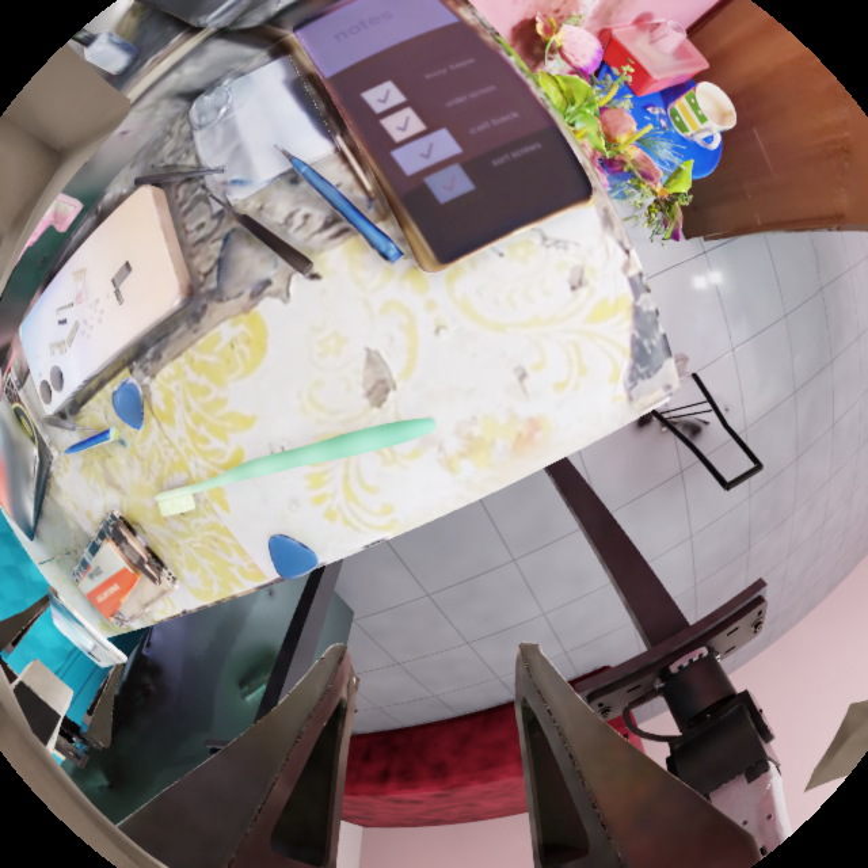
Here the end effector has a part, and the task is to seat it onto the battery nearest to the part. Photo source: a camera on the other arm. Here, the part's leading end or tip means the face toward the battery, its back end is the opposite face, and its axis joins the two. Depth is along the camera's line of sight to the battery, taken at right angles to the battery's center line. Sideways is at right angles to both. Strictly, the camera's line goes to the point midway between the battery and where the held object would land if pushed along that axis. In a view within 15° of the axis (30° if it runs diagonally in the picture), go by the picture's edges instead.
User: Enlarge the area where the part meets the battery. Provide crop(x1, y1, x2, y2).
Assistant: crop(0, 500, 240, 740)
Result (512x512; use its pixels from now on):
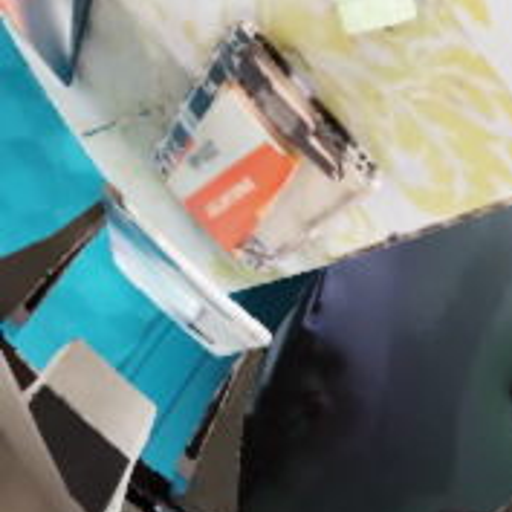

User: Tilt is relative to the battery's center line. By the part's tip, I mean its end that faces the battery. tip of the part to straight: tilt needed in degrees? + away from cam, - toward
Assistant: +8°

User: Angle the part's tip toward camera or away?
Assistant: away

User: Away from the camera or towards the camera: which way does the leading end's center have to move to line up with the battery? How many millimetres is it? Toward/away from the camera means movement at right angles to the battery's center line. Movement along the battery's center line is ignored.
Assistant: Can't tell exactly from this view: probably between 42.0 mm towards and 28.0 mm towards. A closer look or another angle would help.

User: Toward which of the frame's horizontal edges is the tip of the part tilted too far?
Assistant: Toward the top edge

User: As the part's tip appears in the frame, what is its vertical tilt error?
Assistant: Tip tilted up
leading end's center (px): [172, 284]
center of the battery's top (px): [226, 184]
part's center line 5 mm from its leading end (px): [166, 292]
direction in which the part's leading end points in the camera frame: [0.08, -0.46, 0.88]
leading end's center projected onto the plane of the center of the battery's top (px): [224, 221]
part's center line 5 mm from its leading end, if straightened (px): [166, 291]
